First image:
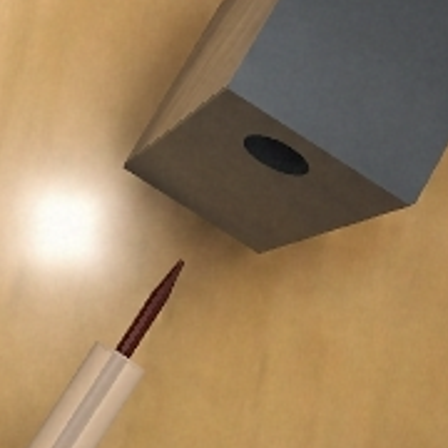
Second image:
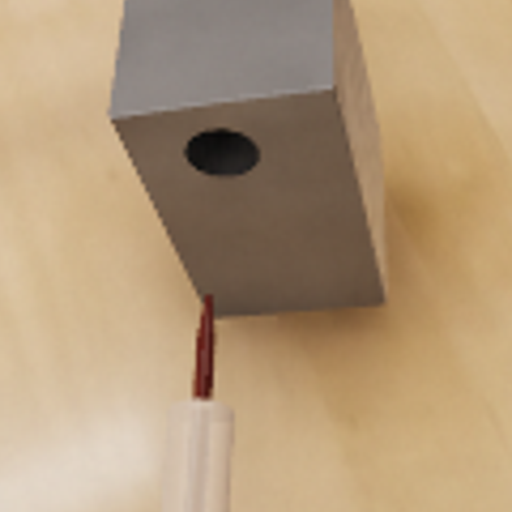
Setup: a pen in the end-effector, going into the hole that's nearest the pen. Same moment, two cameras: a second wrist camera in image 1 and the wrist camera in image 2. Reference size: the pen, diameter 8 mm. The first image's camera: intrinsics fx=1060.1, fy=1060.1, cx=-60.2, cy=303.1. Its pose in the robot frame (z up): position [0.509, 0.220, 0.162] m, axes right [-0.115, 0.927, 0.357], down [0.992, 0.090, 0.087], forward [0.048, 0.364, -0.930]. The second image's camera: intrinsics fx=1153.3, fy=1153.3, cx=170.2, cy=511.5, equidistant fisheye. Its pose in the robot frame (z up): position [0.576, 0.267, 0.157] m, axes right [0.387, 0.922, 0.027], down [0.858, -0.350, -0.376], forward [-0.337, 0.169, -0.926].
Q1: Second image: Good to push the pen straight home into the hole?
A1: Not yet. Swing the pen's tail end 5° closer to the camera, pivoting on its leading end. Shift the pen 6.6 mm closer to the camera. Then push it straight in.
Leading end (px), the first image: [182, 261]
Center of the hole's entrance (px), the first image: [275, 155]
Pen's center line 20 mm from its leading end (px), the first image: [104, 380]
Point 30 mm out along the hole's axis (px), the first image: [167, 341]
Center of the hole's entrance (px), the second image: [222, 153]
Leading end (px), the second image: [208, 295]
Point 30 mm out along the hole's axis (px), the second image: [210, 352]
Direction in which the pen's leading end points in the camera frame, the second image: [0.07, -0.95, 0.30]
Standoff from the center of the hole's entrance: 17.9 mm
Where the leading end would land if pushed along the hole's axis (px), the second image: [215, 184]
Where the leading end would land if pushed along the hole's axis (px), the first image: [243, 155]
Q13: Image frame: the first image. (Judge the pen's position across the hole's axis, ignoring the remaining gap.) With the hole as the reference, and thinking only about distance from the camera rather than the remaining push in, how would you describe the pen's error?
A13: Further from the camera than the target
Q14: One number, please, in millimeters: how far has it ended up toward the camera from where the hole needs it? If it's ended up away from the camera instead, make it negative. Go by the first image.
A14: -5.4 mm
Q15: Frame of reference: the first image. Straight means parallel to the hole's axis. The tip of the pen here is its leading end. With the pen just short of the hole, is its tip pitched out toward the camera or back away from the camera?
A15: Out toward the camera
